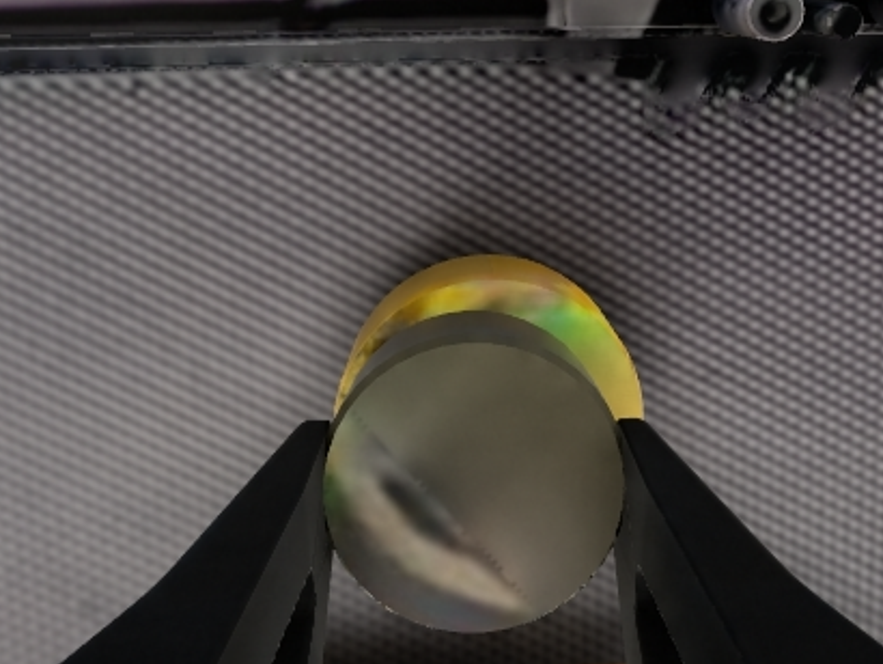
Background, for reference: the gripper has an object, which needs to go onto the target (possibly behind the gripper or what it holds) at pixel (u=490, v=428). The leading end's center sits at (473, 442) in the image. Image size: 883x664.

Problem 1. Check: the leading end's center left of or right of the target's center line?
Left
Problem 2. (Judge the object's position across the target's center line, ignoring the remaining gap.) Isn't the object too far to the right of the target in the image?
No
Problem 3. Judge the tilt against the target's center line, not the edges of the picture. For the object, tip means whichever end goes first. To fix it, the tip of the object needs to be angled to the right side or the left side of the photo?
It needs to be angled to the left side.
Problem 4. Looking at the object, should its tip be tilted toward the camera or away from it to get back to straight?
toward
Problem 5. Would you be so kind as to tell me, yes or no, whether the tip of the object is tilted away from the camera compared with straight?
Yes
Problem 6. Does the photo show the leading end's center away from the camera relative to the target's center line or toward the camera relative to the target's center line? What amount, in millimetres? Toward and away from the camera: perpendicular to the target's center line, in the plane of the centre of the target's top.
Toward, 4 mm
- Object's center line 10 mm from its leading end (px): (474, 488)
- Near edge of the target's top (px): (474, 276)
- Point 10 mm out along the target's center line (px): (496, 472)
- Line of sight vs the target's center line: 28°
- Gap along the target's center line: 9 mm
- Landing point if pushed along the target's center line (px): (469, 403)
